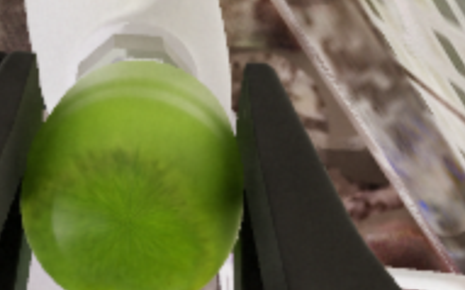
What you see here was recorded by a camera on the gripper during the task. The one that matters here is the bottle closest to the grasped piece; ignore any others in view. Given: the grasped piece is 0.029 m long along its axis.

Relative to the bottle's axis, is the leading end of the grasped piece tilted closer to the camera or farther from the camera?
farther
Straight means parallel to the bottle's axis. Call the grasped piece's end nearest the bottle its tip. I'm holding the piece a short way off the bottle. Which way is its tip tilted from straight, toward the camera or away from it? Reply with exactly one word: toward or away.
away
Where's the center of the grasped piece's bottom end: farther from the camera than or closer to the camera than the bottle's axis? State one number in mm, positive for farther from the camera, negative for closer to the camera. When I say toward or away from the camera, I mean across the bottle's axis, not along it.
-0.3
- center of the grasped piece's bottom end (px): (139, 154)
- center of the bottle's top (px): (135, 110)
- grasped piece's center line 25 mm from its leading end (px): (130, 211)
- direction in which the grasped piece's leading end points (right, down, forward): [0.04, -0.18, 0.98]
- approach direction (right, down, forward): [-0.01, -0.25, 0.97]
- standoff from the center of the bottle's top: 23.2 mm
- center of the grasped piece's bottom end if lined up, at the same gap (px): (136, 156)
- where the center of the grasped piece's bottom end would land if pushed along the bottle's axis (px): (137, 108)
